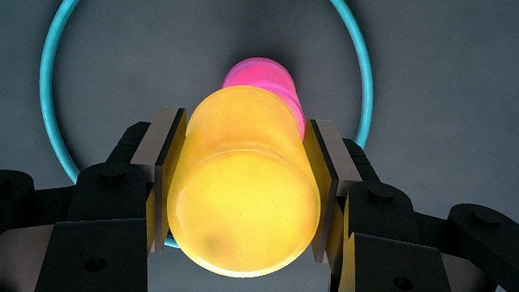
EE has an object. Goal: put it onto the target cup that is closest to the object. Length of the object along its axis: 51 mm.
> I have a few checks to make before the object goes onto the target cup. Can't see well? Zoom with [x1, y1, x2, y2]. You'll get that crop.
[130, 0, 380, 250]
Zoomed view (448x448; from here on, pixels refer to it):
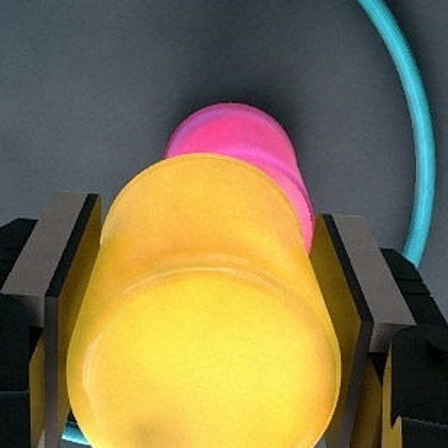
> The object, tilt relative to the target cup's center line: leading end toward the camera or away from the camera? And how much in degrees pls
0°
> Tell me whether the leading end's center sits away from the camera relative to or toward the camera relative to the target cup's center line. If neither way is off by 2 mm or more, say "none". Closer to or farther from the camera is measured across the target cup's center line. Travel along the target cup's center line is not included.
away
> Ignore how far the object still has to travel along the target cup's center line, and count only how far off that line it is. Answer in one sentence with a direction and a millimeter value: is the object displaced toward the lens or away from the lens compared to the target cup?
It is displaced 3.0 mm away from the lens.
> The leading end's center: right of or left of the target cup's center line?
left
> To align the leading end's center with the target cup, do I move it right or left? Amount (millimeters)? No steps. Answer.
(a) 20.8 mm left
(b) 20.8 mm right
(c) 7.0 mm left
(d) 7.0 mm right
d
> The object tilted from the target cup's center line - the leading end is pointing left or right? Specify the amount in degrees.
0°
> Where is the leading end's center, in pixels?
(202, 253)
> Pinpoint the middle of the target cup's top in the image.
(239, 233)
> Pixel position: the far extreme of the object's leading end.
(210, 345)
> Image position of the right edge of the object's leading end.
(303, 245)
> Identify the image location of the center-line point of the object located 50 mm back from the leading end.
(204, 382)
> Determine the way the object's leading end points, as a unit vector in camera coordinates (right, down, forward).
[-0.04, -0.33, 0.94]
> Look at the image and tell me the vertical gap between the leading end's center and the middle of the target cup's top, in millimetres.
1.0 mm
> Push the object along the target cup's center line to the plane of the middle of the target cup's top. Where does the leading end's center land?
(202, 251)
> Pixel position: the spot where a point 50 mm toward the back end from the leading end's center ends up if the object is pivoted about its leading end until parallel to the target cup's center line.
(202, 380)
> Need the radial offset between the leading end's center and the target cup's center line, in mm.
7.6 mm
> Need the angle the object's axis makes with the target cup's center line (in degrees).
0°
